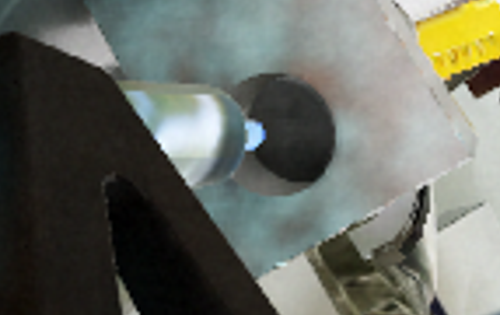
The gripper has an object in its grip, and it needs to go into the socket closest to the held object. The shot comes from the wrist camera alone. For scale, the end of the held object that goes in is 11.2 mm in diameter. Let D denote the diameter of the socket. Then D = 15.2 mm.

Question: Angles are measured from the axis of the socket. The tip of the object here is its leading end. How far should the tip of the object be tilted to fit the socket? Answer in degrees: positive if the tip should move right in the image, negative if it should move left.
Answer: -16°

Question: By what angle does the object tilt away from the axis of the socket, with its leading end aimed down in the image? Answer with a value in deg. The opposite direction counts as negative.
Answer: 1
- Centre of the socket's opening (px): (274, 134)
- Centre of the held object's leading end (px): (252, 133)
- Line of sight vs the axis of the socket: 9 deg
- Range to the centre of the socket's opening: 16.7 cm
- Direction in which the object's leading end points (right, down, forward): [0.54, 0.14, 0.83]

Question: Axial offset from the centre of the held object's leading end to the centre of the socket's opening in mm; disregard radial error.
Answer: Hard to tell from nearly end-on: probably 0 to 18 mm. A side view would help.
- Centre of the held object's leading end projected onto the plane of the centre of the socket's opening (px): (260, 132)
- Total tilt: 17 deg
